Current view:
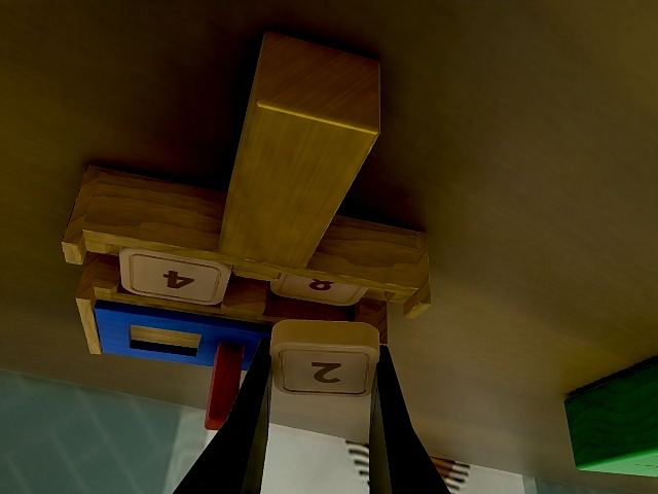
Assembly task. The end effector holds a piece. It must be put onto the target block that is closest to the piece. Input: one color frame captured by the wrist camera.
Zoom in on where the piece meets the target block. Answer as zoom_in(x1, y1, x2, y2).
zoom_in(230, 210, 420, 400)
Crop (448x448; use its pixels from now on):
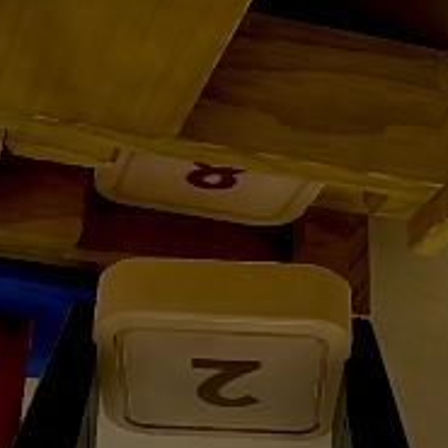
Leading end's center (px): (224, 325)
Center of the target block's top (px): (218, 172)
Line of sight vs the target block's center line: 63°
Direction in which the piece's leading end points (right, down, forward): [0.04, -0.75, 0.66]
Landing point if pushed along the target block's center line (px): (231, 173)
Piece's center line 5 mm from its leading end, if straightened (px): (222, 367)
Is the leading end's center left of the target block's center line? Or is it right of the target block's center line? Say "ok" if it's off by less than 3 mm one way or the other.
ok
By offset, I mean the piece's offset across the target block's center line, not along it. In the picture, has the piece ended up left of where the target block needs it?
No
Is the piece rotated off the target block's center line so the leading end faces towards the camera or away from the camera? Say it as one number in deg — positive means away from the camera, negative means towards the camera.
11
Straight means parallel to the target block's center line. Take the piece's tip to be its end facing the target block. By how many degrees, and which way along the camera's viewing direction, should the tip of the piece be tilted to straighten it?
11° toward the camera
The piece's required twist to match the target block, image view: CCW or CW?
CW
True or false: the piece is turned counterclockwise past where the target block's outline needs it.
True
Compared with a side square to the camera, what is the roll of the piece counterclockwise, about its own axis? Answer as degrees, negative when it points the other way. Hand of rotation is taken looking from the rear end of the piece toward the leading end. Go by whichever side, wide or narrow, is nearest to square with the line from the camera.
1
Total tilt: 11°
